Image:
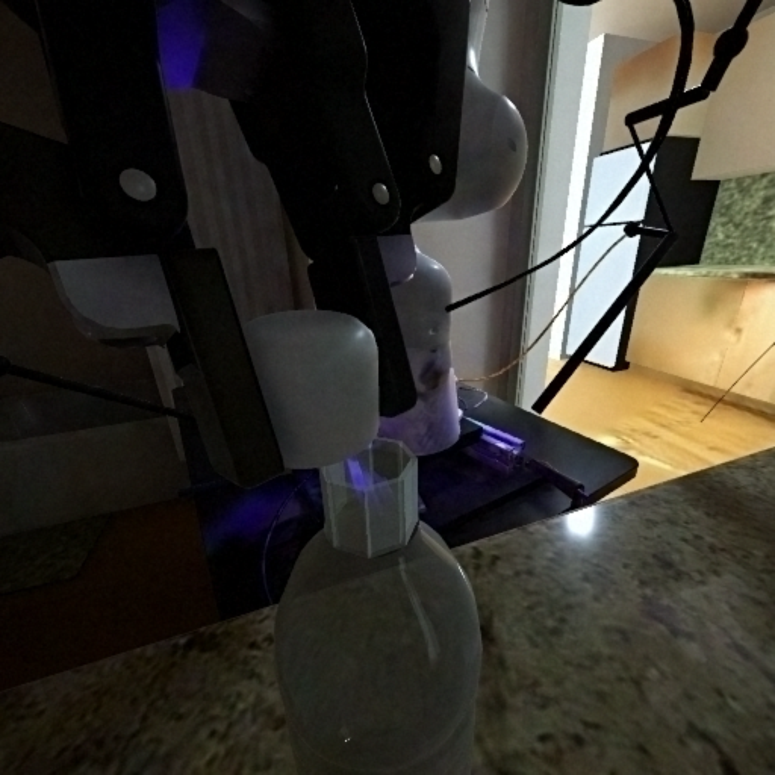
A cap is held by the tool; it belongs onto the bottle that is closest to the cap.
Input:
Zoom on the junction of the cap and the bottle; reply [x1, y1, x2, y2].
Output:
[150, 260, 490, 600]
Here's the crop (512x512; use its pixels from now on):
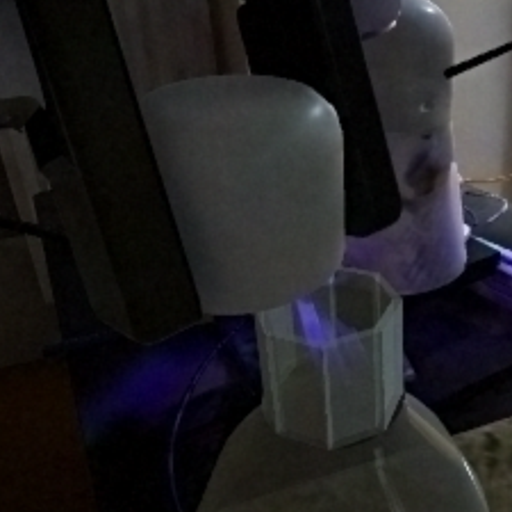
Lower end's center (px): (245, 250)
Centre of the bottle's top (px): (327, 300)
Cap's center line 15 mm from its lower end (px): (236, 155)
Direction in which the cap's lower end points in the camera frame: [-0.02, 0.88, 0.47]
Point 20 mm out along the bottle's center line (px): (318, 179)
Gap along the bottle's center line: 10.5 mm
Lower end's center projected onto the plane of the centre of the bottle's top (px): (253, 312)

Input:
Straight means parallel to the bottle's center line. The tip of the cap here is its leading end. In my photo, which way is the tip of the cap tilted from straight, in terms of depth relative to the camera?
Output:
Away from the camera

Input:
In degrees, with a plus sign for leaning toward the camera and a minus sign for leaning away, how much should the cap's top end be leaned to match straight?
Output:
-7°

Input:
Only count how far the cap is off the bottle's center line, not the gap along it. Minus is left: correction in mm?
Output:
11.4 mm

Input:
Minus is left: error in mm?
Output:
-11.4 mm

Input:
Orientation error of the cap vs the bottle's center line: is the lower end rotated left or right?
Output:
Left

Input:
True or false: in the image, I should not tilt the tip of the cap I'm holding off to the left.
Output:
True

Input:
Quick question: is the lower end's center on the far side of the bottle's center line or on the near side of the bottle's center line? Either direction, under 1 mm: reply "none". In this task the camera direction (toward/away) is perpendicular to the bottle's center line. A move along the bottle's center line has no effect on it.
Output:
none
